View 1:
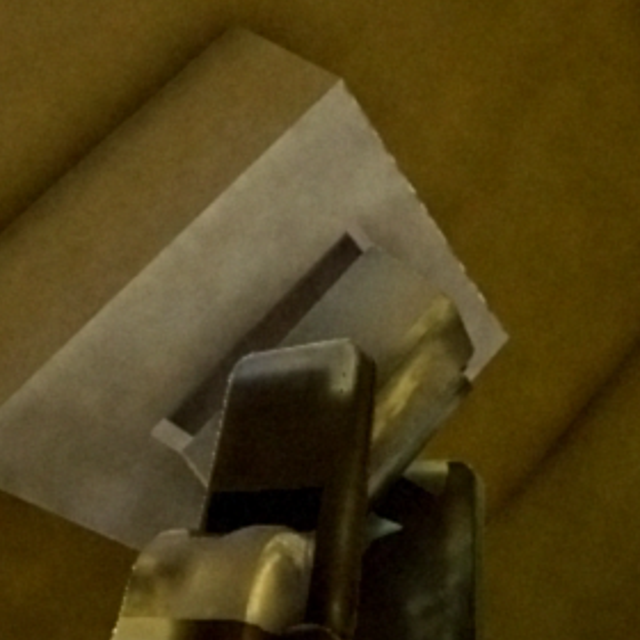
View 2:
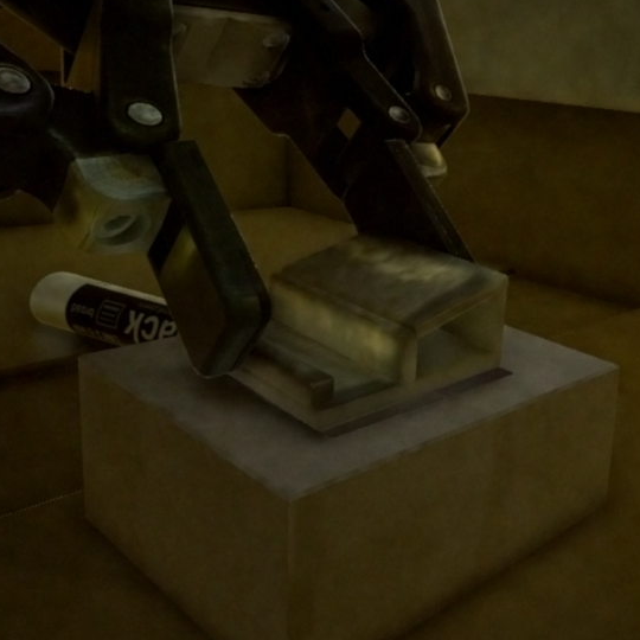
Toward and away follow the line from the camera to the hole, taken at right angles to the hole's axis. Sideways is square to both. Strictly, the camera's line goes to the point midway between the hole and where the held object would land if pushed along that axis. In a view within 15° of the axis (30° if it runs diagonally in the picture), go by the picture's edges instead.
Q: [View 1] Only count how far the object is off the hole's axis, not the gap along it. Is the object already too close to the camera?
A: No

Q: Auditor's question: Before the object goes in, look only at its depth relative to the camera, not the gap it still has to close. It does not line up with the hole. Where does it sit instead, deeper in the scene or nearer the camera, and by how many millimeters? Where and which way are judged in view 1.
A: Deeper in the scene, 2.7 mm

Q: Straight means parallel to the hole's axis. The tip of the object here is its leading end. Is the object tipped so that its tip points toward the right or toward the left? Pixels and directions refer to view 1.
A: Its tip points toward the left.

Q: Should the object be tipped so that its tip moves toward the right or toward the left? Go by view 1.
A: Its tip should move toward the right.
